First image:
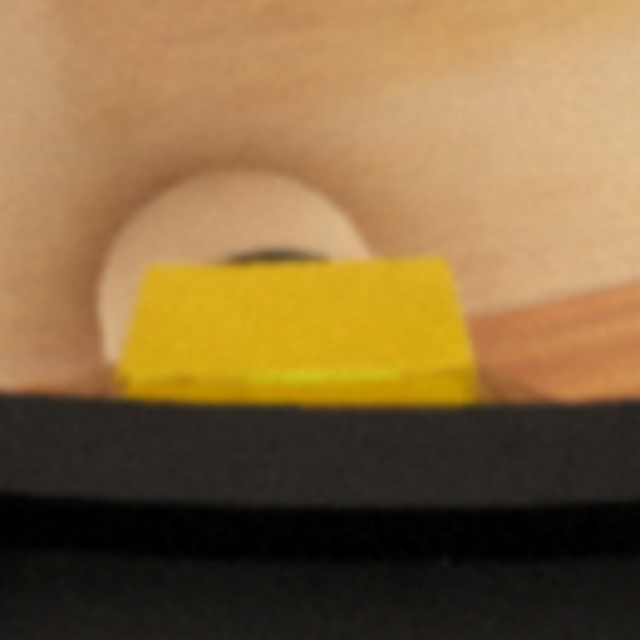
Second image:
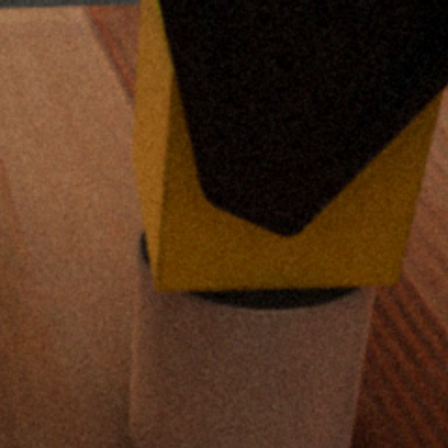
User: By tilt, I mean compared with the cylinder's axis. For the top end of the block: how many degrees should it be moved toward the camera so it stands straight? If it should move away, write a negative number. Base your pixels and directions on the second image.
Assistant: -9°

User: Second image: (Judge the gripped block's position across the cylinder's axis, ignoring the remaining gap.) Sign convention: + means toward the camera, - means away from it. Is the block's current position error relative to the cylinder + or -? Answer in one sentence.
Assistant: The error is -.

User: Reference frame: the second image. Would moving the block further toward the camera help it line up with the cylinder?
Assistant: Yes

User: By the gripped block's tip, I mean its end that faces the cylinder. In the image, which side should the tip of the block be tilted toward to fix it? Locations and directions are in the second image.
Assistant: Right
